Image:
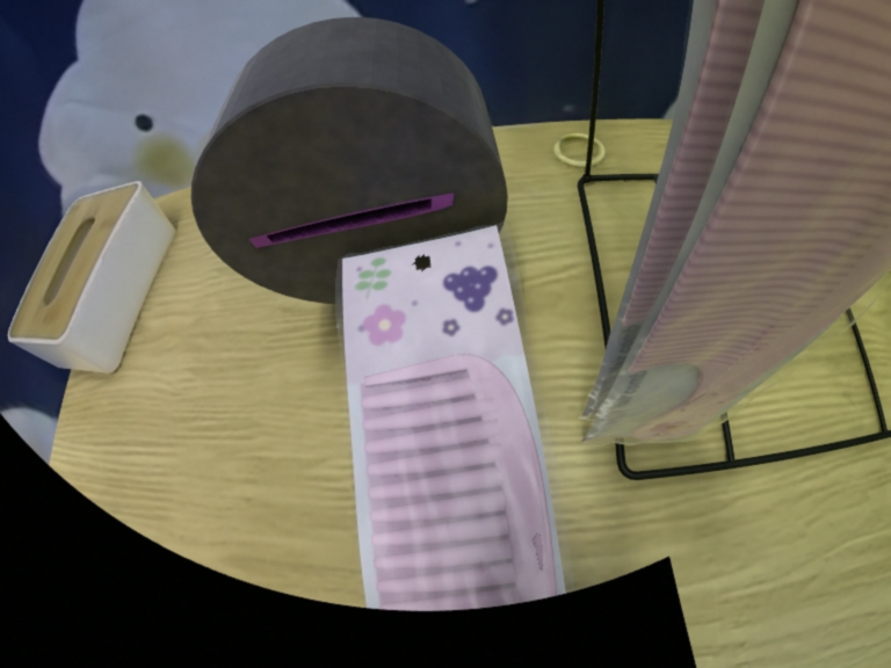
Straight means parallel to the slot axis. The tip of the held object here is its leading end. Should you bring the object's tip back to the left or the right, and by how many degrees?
The right, 3.5°
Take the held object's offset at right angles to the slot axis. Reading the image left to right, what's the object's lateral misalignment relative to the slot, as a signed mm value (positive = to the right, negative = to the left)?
+26.7 mm
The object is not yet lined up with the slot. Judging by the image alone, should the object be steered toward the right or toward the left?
Toward the left
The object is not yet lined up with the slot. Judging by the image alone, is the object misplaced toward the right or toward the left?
Toward the right
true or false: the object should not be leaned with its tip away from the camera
false
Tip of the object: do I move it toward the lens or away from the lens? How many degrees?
Away from the lens, 2.8°
